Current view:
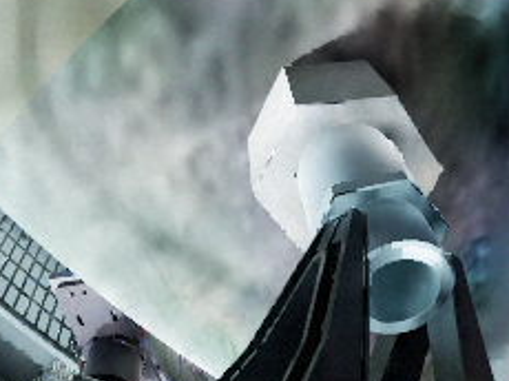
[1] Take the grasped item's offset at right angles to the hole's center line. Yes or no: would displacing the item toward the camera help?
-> No
